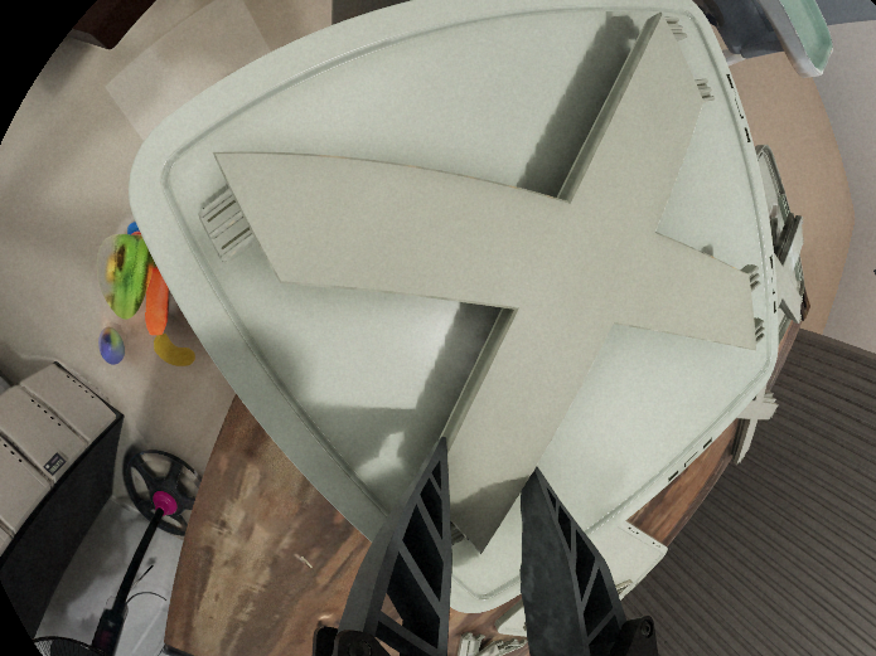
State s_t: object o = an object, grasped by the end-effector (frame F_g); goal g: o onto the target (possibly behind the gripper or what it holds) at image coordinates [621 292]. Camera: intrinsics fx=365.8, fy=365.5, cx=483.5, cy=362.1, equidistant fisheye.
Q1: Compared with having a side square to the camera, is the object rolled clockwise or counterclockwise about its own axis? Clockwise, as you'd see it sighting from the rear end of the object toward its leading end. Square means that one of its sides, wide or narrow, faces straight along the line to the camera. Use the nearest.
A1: Counterclockwise
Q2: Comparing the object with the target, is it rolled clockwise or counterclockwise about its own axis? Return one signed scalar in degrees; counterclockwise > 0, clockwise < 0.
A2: 0
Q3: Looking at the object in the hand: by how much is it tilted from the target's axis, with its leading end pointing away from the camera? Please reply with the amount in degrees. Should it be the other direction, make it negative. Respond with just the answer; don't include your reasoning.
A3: 3
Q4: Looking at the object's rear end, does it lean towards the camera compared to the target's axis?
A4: Yes
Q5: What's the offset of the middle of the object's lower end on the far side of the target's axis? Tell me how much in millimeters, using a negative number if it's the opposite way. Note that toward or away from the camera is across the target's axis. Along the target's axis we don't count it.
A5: -28.2
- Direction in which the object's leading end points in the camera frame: [-0.30, -0.31, 0.90]
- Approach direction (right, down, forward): [-0.35, -0.30, 0.89]
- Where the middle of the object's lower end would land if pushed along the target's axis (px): (562, 261)
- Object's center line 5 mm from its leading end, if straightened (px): (587, 264)
